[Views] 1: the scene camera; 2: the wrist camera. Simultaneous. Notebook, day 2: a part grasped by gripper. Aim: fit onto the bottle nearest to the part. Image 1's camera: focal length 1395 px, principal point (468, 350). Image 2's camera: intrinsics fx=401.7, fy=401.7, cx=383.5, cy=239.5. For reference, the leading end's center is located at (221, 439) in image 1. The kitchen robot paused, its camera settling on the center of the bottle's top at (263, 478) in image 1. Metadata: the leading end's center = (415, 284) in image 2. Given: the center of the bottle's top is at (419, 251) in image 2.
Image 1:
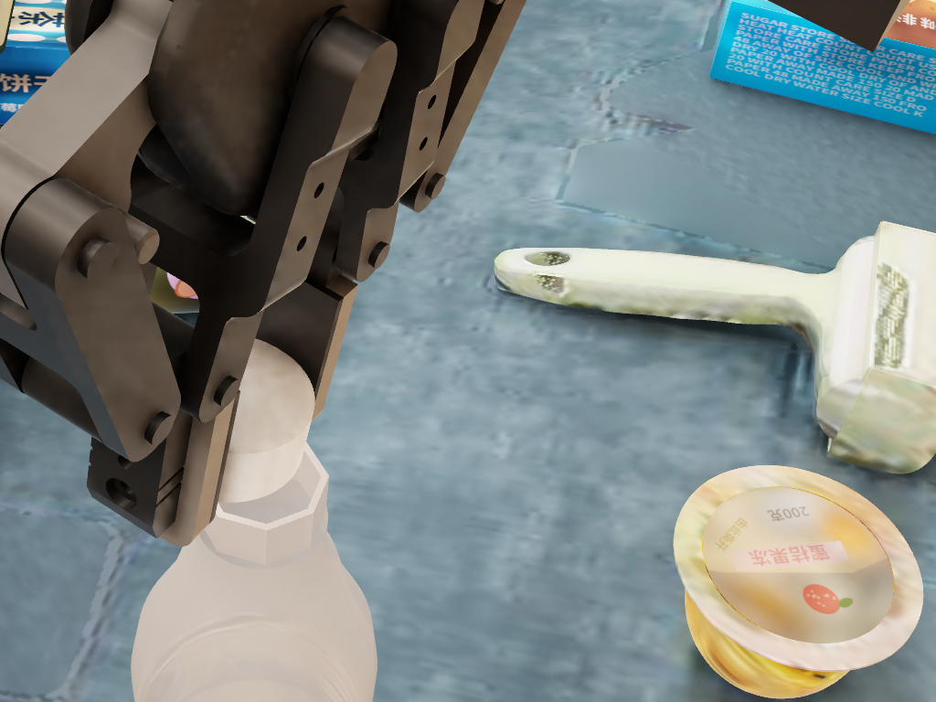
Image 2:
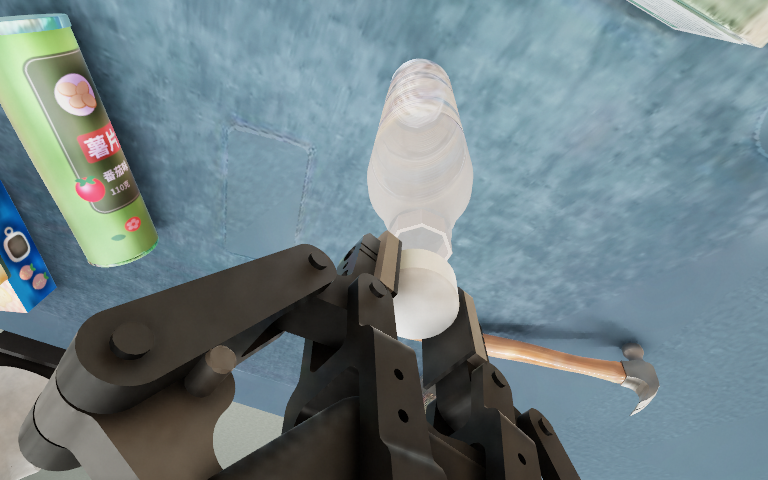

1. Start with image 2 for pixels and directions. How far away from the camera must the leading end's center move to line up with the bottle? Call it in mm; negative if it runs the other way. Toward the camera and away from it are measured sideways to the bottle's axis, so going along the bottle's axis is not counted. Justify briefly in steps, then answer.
Image 2: leading end at (415, 284), bottle at (419, 251)
Image 1: leading end at (221, 439), bottle at (263, 478)
Let g be the gap along the axis, d the offset away from image 2's camera, and s the offset to the right in image 2
s ≈ -1.6 mm
In image 2 it looks 12.4 mm out along the axis: 0.58 g + 0.81 d + 0.01 s = 12.4
In image 1 it looks 6.9 mm out along the axis: 0.64 g - 0.12 d - 0.76 s = 6.9
Solving: g = 10.4 mm, d = 7.9 mm
Answer: -7.9
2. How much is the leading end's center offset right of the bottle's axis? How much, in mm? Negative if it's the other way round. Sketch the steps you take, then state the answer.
Leading end at (415, 284), bottle at (419, 251)
Gap along the axis ≈ 10.4 mm
Pushed straight on, it lands at (415, 267)
Its miss has a component of 4.0 px left
Scale that way ≈ 2.57 px/mm
Offset = 4.0 / 2.57 = 1.6 mm
Answer: -1.6
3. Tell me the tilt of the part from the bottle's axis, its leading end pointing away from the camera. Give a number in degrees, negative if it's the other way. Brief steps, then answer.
If it were straight, the part would be seen about 40° from end-on
It's seen about 33° from end-on
Its back end leans 40 - 33 = 7° towards the camera, so its leading end points away from the camera
Answer: 7
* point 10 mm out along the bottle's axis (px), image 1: (265, 443)
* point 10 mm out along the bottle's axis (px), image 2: (419, 267)
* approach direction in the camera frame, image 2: [0.07, -0.56, 0.82]
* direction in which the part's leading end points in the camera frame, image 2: [0.08, -0.46, 0.89]
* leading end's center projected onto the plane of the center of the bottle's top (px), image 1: (221, 475)
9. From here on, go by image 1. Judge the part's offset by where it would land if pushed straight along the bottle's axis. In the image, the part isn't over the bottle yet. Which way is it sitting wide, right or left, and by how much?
Left, 8.0 mm
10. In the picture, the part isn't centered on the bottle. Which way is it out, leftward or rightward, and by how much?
Leftward, 8.0 mm
